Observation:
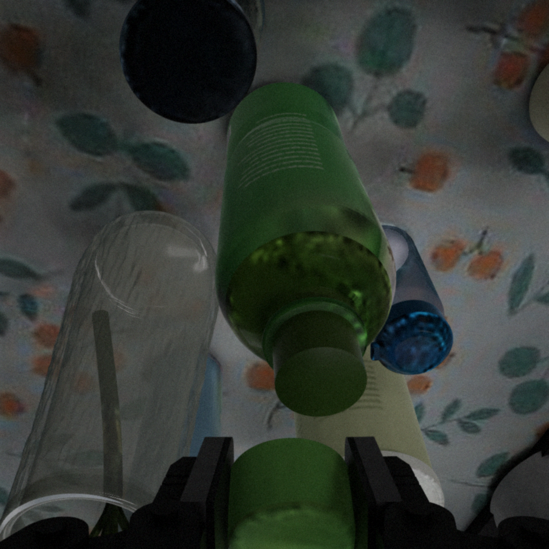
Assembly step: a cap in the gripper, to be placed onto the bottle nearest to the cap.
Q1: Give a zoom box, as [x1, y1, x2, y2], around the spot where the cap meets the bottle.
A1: [160, 229, 480, 549]
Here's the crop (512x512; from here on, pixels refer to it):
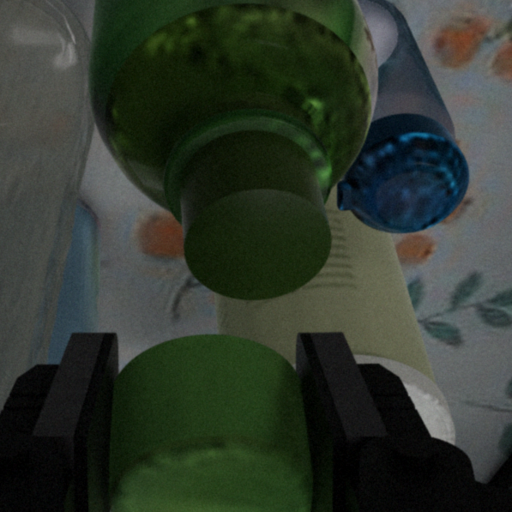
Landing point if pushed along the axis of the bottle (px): x=197, y=265
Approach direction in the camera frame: [-0.04, -0.53, 0.84]
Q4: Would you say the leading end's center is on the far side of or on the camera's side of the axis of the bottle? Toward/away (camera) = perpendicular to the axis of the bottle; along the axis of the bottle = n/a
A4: Far side
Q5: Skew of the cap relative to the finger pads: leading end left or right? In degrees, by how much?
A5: 2° left
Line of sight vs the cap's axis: 53°
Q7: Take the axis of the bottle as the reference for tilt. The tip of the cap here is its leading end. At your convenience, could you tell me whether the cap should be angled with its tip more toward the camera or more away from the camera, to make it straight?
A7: Away
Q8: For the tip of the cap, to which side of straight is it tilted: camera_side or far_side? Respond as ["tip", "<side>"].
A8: ["tip", "camera_side"]
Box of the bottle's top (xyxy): [183, 189, 331, 300]
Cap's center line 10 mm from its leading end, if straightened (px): x=210, y=454
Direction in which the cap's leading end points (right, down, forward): [-0.03, -0.56, 0.83]
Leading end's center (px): x=206, y=397
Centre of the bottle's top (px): x=257, y=247
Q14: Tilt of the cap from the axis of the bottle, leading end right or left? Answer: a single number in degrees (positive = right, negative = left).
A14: +1
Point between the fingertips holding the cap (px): x=208, y=410
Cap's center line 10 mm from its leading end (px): x=209, y=455
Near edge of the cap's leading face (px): x=197, y=333
